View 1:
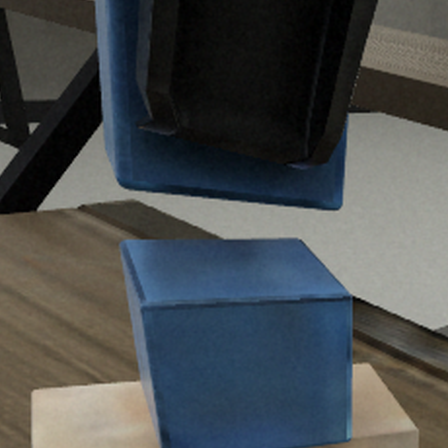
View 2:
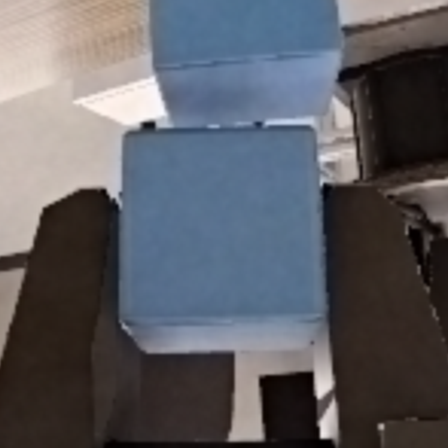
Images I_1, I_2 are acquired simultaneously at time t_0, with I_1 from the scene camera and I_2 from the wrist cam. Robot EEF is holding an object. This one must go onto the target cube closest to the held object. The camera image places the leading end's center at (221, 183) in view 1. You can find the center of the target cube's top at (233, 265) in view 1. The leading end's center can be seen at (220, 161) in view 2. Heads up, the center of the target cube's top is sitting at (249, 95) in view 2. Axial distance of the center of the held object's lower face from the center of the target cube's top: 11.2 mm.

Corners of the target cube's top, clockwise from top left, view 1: (117, 238), (304, 236), (355, 294), (138, 305)
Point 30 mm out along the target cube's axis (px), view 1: (215, 52)
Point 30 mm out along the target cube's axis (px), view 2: (265, 273)
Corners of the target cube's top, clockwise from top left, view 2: (148, 68), (346, 52), (329, 117), (169, 131)
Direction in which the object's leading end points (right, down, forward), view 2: [-0.02, -0.95, 0.30]
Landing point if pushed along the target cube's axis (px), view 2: (214, 97)
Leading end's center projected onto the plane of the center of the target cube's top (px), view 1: (227, 254)
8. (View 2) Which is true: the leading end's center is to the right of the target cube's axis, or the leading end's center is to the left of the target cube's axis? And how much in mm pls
6 mm left
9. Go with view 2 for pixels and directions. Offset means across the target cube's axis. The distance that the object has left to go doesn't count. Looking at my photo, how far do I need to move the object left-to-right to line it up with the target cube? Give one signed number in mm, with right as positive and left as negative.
+6 mm
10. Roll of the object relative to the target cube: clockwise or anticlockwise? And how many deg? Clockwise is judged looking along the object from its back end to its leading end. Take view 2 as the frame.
2° clockwise
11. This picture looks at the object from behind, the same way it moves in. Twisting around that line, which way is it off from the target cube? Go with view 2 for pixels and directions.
Clockwise.
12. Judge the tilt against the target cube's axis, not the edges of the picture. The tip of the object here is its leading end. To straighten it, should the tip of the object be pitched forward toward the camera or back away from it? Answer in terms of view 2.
The tip should be pitched forward toward the camera.
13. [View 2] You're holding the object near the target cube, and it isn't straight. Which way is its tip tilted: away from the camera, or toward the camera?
away
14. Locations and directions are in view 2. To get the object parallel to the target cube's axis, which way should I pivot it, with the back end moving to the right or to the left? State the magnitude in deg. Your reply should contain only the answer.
3° right
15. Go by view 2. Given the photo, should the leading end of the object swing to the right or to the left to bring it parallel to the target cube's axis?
Left
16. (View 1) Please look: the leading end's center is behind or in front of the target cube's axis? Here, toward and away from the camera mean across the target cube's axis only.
Behind
